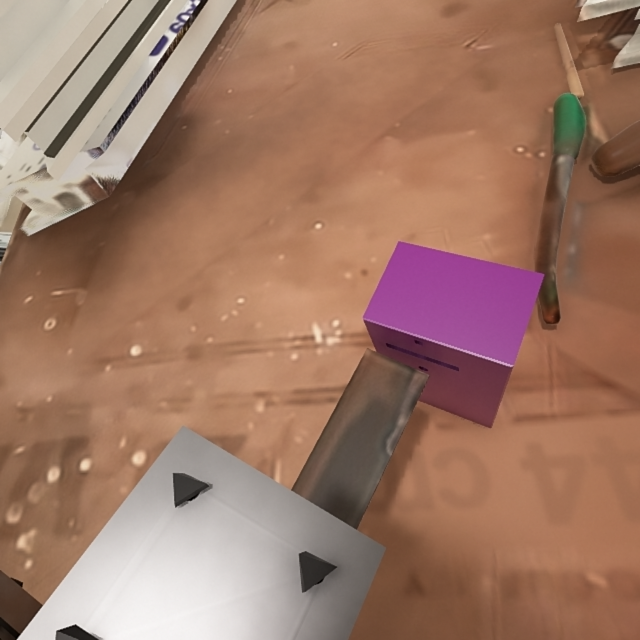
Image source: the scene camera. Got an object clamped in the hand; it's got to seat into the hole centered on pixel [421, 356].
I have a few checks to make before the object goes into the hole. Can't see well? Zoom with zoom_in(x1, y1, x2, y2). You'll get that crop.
zoom_in(290, 300, 570, 580)
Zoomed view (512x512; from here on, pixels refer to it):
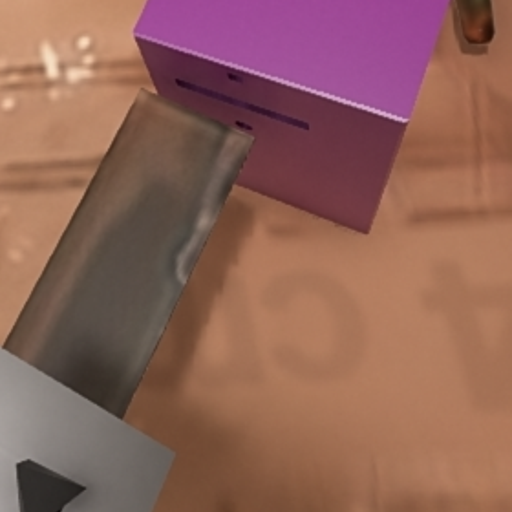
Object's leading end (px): (196, 112)
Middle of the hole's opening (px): (239, 103)
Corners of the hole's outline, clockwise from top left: (174, 77), (309, 123), (308, 130), (177, 85)
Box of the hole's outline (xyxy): [174, 77, 309, 130]
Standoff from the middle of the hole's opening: 3.9 mm
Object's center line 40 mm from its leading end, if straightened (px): (107, 320)
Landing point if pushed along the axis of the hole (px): (204, 94)

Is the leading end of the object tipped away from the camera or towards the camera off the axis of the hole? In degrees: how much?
Away, 1°

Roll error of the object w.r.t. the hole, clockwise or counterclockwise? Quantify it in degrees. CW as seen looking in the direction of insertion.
Clockwise, 4°

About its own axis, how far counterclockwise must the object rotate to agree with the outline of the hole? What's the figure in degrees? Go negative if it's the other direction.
+4

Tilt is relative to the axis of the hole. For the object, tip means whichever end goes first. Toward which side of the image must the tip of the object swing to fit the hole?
Left

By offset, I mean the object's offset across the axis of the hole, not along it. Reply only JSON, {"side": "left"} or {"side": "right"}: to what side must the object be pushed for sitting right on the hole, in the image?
{"side": "right"}

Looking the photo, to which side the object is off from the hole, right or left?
Left

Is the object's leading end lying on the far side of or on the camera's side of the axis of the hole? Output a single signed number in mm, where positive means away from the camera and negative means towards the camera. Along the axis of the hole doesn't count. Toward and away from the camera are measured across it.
+2.9

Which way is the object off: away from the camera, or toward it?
away
